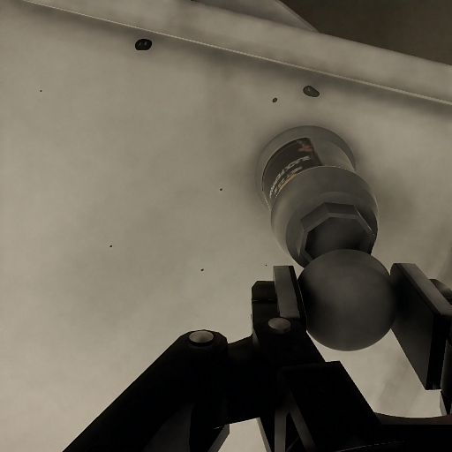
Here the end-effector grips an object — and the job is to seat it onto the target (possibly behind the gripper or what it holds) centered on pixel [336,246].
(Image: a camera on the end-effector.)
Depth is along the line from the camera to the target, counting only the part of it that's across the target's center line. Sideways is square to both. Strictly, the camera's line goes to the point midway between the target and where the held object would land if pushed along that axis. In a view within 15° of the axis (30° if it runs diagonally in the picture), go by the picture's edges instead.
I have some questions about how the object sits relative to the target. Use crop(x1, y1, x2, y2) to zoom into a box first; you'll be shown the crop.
crop(210, 160, 430, 380)
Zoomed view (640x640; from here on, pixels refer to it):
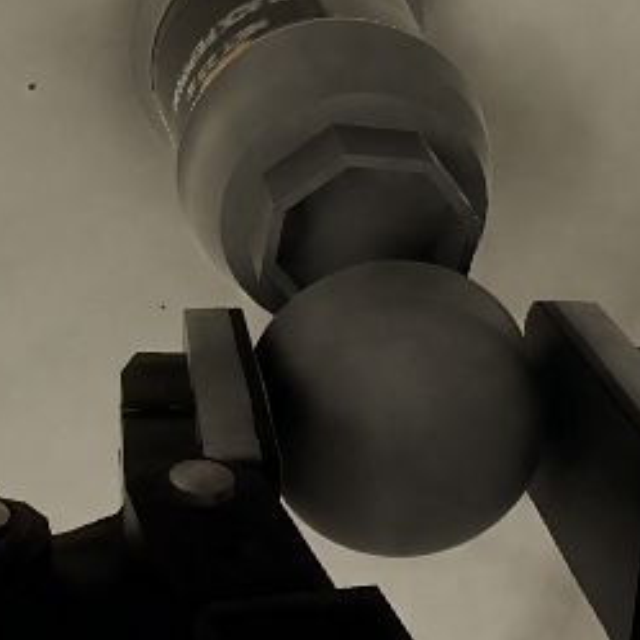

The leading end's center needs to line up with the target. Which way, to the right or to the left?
Right

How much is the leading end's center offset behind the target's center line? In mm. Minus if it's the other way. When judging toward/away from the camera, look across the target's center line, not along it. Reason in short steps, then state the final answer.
Leading end at [387, 394], target at [369, 252]
Gap along the axis ≈ 10.5 mm
Pushed straight on, it lands at [367, 343]
Its miss has a component of 83.9 px away from the viewer
Scale that way ≈ 7.58 px/mm
Offset = 83.9 / 7.58 = 11.1 mm
Final answer: 11.1

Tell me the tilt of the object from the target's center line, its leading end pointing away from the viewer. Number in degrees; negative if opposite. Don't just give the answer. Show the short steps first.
If it were straight, the object would be seen about 36° from end-on
It's seen about 28° from end-on
Its rear end leans 36 - 28 = 8° toward the viewer, so its leading end points away from the viewer
Final answer: 8

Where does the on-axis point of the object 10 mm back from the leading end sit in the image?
[406, 438]

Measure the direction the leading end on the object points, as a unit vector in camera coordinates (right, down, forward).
[0.02, -0.32, 0.95]

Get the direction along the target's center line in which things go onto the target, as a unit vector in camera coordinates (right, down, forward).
[-0.02, -0.43, 0.90]

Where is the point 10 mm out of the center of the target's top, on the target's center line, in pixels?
[389, 297]
